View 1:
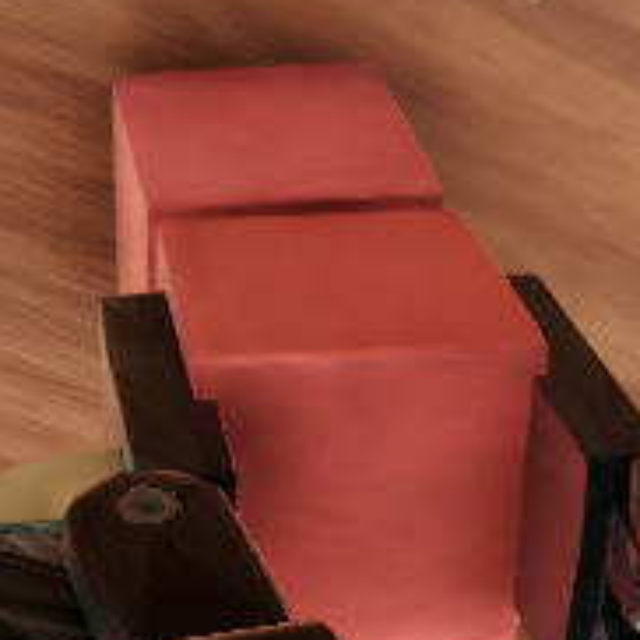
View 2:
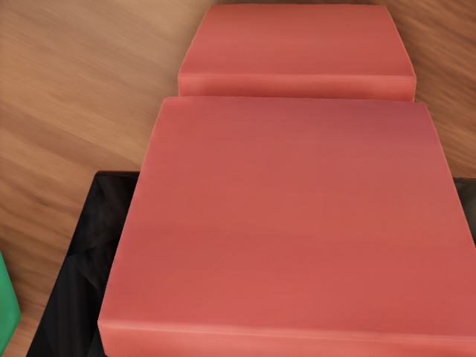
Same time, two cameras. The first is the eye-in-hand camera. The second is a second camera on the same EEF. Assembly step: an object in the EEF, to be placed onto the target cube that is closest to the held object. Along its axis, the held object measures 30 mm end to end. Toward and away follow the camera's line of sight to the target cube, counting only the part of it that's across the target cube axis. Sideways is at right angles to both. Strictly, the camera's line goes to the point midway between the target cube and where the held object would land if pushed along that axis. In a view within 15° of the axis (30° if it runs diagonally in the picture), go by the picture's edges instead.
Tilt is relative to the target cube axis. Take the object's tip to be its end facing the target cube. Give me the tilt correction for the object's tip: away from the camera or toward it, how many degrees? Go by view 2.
Away from the camera, 8°
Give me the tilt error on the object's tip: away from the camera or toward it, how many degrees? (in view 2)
Toward the camera, 8°
